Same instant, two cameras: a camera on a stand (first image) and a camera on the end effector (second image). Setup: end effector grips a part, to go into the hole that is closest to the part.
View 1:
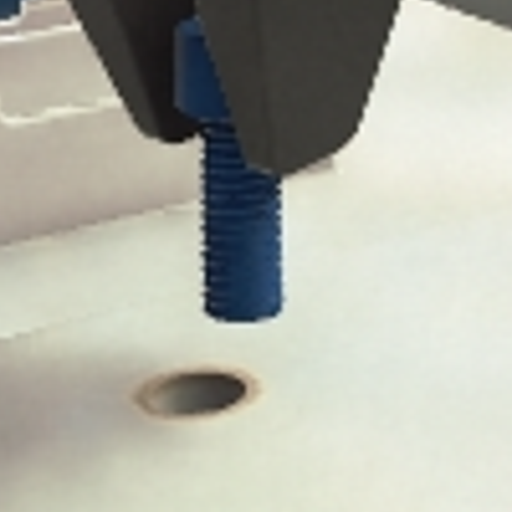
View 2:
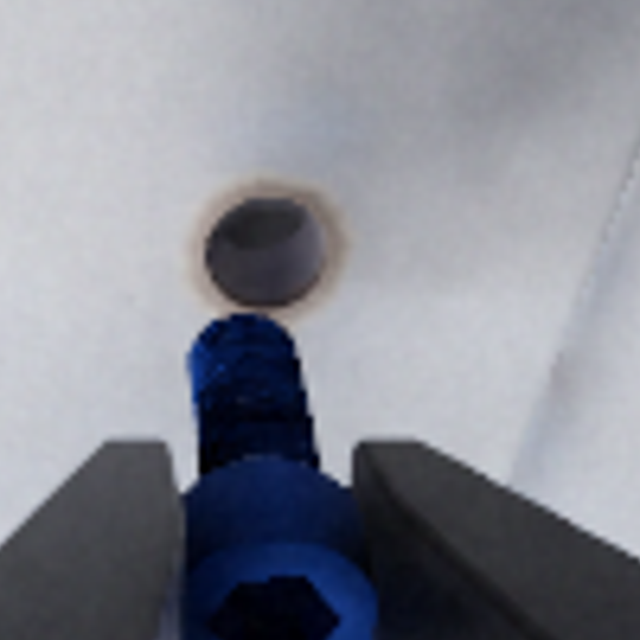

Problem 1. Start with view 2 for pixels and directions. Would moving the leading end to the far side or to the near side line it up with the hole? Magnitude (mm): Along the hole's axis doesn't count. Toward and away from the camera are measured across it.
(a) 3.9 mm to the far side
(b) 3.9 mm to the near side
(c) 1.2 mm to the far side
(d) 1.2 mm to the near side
b
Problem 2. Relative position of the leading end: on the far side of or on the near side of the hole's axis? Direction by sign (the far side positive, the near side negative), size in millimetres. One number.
3.9
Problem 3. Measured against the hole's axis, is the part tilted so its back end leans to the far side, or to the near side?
Far side
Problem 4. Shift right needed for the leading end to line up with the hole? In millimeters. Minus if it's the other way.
2.8
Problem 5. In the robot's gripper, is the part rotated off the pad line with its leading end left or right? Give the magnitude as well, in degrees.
1 deg right
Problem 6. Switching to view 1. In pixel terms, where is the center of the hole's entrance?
[197, 392]
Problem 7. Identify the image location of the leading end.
[243, 311]
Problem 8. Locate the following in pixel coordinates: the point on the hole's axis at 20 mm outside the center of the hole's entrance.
[188, 193]
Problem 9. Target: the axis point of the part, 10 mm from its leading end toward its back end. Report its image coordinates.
[243, 210]
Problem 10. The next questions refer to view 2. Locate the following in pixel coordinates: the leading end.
[242, 356]
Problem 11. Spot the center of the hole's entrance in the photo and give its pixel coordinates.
[265, 254]
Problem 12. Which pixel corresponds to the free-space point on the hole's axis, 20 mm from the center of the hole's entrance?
[290, 396]
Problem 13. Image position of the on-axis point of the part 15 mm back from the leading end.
[257, 484]
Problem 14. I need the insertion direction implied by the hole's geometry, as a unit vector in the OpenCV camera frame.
[0.02, -0.46, 0.89]
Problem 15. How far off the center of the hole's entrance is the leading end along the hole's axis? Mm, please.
7.5 mm
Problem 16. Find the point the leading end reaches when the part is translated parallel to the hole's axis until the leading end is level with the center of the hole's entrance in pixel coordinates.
[235, 305]
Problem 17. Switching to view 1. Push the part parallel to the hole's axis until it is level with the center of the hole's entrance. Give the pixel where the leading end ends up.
[246, 383]
